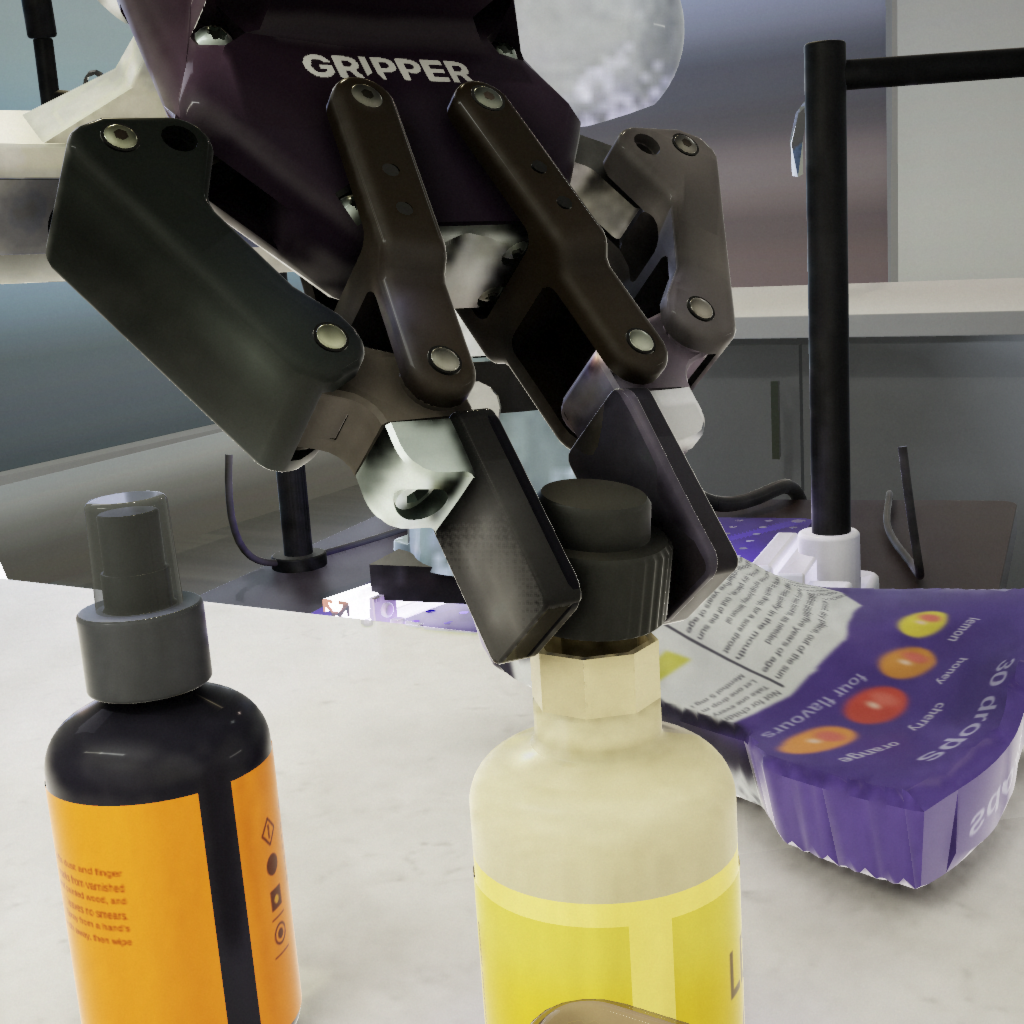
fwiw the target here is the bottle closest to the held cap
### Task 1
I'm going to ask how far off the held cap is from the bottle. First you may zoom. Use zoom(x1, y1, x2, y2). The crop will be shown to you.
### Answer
zoom(410, 430, 690, 710)
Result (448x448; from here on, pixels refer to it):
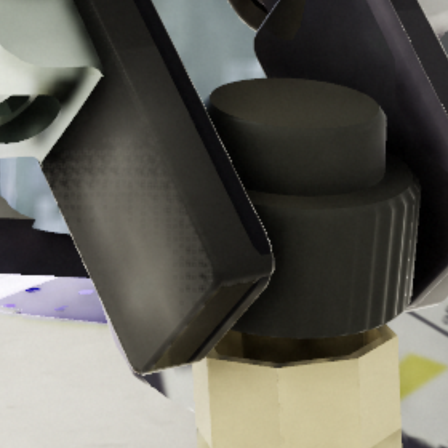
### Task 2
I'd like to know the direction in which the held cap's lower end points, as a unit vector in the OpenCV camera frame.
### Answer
[-0.05, 0.95, 0.30]
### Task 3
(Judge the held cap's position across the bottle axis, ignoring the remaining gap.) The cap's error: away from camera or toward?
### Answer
Toward the camera.
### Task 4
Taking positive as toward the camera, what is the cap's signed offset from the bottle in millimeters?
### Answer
+1 mm
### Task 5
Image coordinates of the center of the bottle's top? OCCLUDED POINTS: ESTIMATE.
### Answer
[292, 335]
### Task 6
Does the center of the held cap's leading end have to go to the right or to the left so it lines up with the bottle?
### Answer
Right
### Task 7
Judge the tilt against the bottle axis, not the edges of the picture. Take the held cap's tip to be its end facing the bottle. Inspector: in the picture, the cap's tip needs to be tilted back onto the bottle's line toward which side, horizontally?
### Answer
Right
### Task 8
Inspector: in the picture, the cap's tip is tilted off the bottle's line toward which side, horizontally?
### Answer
Left
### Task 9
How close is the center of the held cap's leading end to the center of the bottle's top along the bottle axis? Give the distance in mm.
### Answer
6 mm
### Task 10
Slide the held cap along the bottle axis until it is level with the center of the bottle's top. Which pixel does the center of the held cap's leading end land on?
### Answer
[283, 339]
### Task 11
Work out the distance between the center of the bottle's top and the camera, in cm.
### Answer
23.3 cm
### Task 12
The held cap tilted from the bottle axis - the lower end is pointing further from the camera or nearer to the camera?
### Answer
Further
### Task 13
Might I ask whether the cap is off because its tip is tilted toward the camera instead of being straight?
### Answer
No
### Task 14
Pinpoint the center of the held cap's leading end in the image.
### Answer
[281, 288]
